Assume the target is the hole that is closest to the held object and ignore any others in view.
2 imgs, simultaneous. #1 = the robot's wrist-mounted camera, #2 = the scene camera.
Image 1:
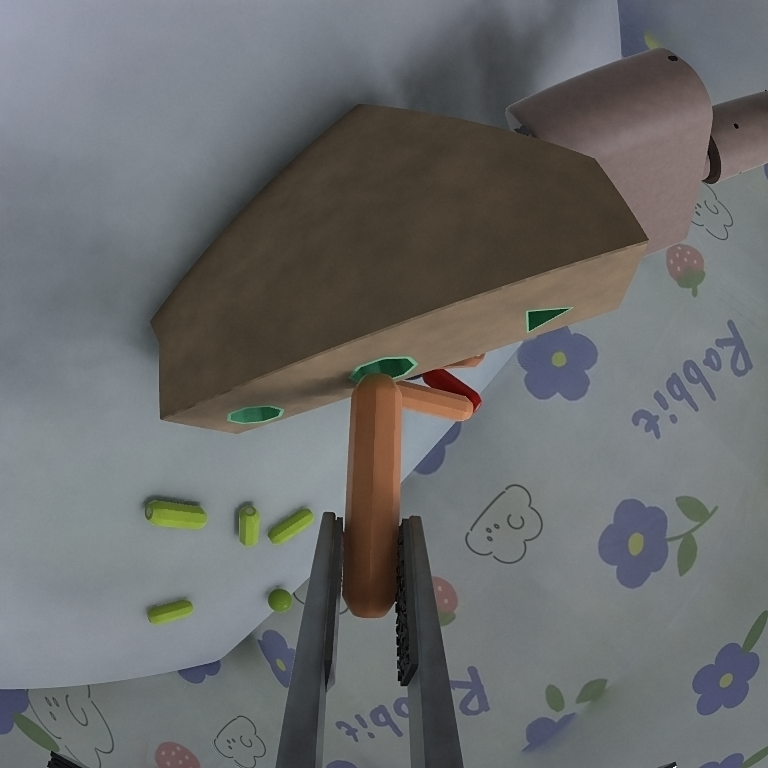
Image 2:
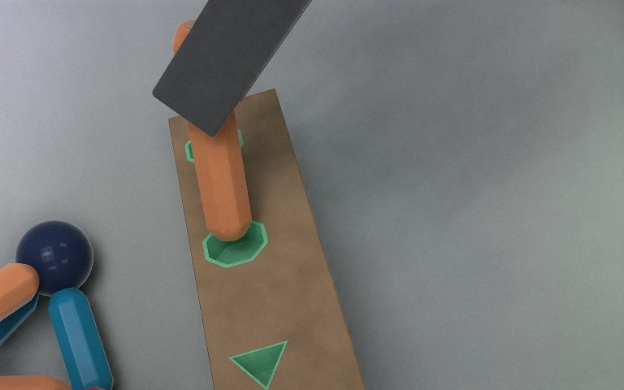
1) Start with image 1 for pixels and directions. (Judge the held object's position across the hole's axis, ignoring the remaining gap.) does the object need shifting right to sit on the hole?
yes
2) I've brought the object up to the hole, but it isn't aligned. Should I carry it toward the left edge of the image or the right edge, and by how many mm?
The right edge, 2.7 mm
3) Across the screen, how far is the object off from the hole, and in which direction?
2.7 mm to the left
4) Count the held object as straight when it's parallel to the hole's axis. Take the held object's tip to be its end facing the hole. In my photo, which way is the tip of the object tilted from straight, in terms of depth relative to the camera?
Away from the camera
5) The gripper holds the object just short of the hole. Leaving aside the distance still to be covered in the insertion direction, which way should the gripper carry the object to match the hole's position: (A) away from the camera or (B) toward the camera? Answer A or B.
B
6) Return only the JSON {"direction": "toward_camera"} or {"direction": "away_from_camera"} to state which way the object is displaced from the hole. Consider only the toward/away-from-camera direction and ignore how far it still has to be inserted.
{"direction": "away_from_camera"}
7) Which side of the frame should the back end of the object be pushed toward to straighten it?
Right
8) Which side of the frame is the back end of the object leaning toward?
Left
